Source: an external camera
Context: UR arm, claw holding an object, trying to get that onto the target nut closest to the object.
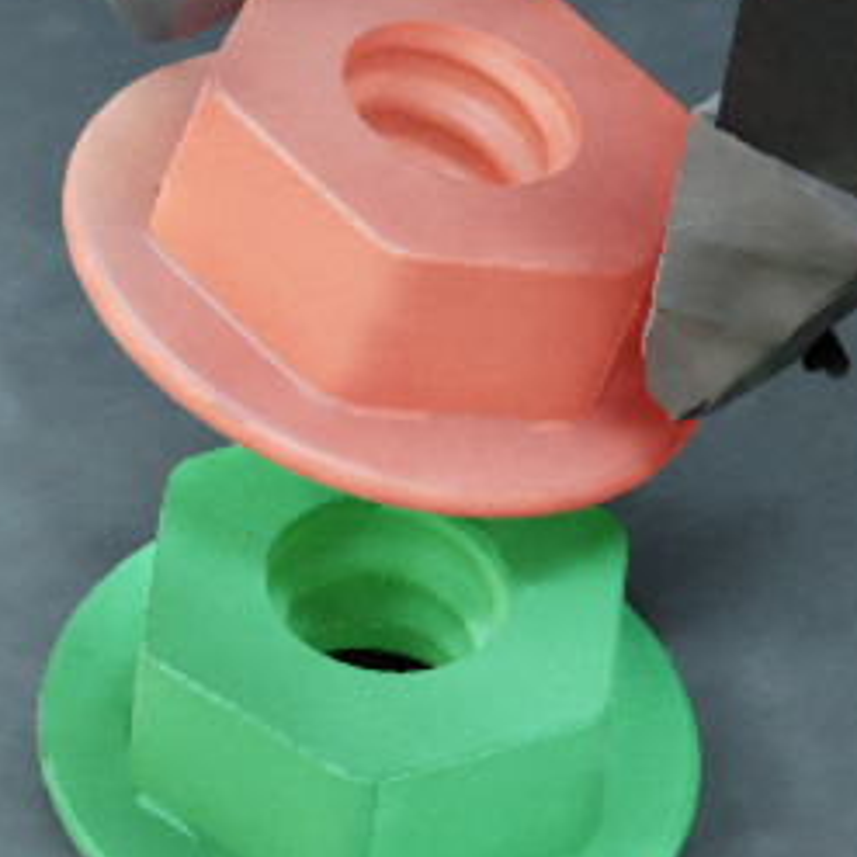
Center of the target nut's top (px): [389, 581]
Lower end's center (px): [381, 291]
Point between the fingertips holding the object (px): [479, 173]
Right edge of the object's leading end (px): [702, 390]
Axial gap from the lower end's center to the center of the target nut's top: 10.7 mm
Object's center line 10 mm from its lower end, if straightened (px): [398, 148]
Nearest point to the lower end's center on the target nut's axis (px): [407, 433]
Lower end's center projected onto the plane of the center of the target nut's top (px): [364, 439]
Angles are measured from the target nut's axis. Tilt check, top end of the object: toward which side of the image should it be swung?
Left
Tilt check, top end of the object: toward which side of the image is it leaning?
Right
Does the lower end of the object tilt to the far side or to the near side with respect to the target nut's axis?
Near side
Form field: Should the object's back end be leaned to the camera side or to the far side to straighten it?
The back end should be leaned 6° to the camera side.
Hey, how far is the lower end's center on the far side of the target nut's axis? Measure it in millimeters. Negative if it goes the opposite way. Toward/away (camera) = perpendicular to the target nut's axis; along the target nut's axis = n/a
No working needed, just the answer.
9.9
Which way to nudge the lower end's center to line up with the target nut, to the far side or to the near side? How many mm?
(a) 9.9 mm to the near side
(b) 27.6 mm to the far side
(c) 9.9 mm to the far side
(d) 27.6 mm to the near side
a
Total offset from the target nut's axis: 10.1 mm
